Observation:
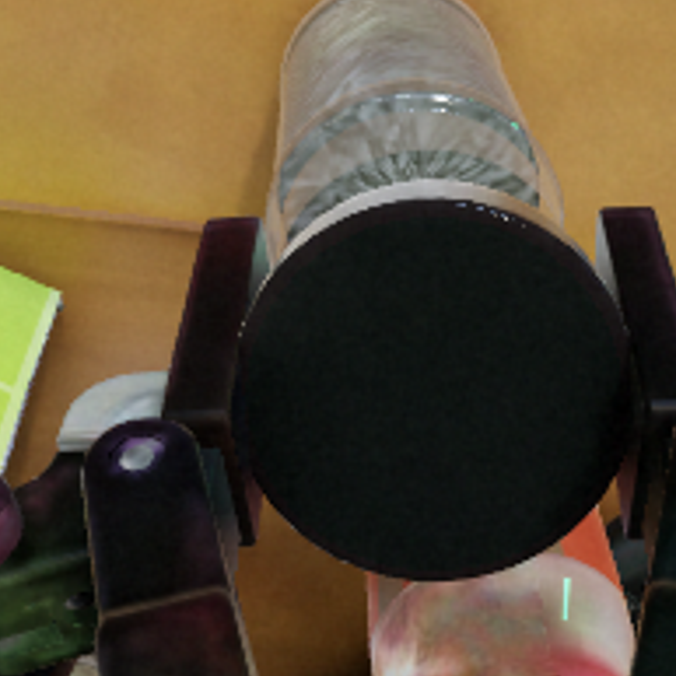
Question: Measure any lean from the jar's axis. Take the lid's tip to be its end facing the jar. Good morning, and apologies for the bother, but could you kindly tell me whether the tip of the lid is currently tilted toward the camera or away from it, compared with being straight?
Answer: Away

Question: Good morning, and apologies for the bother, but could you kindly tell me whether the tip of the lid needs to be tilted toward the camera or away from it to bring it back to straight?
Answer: Toward

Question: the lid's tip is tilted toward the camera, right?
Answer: no

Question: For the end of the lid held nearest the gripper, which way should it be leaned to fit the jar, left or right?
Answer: right

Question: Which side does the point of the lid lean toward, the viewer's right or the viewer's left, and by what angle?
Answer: The viewer's right, 3°
